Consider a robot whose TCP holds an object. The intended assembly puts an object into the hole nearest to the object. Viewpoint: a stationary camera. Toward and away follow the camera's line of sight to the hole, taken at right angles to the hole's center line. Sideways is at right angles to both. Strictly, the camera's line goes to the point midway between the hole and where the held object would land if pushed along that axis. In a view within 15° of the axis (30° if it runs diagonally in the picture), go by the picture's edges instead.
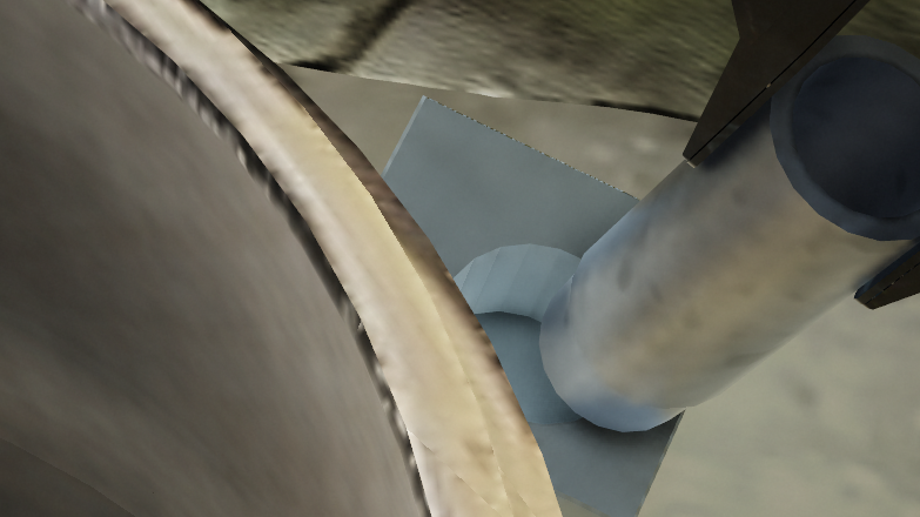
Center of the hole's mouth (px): [537, 332]
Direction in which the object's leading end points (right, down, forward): [-0.31, 0.34, 0.89]

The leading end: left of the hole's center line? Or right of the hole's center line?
Right

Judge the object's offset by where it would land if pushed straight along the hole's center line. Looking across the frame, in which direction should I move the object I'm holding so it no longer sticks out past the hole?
To the left.
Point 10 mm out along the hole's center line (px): [552, 301]
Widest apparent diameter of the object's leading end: 171 px
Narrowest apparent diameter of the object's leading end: 146 px
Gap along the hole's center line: 3.7 mm
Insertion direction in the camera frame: [-0.16, 0.44, 0.88]

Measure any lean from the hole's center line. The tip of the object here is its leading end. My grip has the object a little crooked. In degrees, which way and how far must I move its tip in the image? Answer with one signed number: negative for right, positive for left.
-10.6°

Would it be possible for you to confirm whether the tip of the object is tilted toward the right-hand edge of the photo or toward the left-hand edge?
It is tilted toward the left-hand edge.
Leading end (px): [618, 351]

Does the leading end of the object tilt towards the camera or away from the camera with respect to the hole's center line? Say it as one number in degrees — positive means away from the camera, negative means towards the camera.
0.8
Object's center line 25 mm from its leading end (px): [690, 289]
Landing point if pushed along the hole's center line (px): [612, 362]
